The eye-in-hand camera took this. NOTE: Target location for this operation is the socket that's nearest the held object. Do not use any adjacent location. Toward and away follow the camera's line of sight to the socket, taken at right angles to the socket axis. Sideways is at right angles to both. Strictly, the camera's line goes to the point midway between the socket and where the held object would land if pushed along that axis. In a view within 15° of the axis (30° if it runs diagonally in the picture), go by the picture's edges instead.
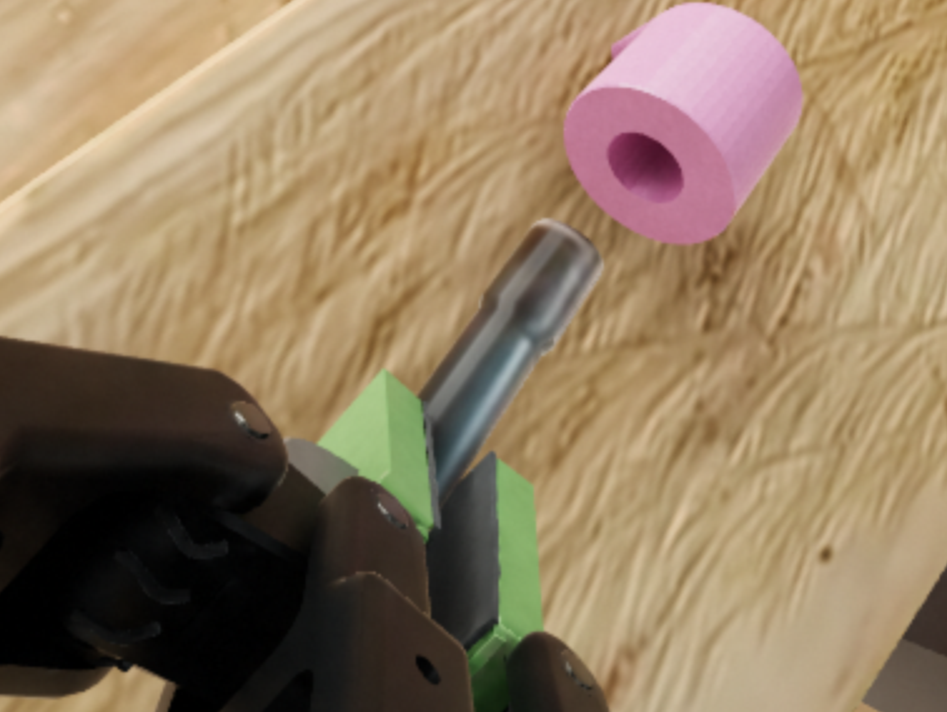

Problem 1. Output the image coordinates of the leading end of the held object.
(569, 245)

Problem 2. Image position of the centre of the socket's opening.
(644, 168)

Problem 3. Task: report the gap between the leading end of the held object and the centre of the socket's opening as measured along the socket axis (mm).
17.7 mm

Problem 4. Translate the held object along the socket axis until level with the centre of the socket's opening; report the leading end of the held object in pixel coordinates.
(619, 186)

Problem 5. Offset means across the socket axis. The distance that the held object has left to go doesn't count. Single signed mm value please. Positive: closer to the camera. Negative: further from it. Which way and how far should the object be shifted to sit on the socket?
8.5

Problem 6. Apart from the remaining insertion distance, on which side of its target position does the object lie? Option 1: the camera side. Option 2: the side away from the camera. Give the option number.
2

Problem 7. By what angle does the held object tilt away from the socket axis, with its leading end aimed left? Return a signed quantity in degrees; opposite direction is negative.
5

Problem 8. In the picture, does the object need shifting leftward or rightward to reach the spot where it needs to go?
It needs shifting rightward.

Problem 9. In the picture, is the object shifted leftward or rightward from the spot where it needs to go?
It's shifted leftward.

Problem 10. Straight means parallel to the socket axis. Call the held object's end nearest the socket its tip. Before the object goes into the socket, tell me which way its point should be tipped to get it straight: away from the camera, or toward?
Away

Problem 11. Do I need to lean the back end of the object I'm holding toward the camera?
Yes.

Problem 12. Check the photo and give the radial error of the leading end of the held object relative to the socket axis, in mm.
8.6 mm

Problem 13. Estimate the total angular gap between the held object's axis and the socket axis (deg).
10°
